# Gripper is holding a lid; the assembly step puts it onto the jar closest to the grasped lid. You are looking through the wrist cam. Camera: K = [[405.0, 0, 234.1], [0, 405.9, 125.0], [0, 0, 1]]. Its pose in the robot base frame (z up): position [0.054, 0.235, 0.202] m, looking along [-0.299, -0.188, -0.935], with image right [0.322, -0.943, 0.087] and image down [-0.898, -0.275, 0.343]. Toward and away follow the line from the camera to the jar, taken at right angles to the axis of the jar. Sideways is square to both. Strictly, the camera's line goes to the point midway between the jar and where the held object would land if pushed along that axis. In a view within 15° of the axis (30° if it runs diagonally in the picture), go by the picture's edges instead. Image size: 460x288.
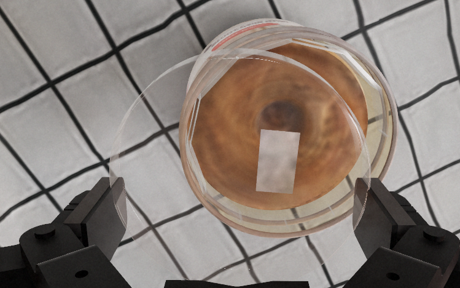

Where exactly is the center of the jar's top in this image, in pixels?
(291, 145)

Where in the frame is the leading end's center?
(239, 169)

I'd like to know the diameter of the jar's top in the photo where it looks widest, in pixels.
224 px

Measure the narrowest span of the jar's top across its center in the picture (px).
199 px

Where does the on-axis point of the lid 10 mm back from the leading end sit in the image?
(239, 183)

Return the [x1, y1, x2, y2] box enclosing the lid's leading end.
[118, 48, 361, 269]

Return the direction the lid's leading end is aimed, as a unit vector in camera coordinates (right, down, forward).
[0.02, -0.33, 0.94]

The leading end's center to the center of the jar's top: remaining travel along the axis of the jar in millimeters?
9.1 mm

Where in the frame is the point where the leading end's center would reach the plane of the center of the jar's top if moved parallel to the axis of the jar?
(237, 159)

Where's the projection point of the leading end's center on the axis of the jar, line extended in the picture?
(297, 155)

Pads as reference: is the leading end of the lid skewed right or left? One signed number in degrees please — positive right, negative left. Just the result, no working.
0

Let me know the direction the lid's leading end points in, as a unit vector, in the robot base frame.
[0.02, -0.11, -0.99]

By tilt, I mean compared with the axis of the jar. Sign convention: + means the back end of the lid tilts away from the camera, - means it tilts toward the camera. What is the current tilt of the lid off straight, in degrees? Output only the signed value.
-3

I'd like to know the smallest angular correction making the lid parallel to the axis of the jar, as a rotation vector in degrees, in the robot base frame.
[6, 1, 0]

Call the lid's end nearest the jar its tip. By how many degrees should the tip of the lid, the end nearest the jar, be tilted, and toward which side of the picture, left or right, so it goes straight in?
6° to the left

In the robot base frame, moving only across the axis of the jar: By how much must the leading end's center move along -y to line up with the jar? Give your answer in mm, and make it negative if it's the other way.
17.8
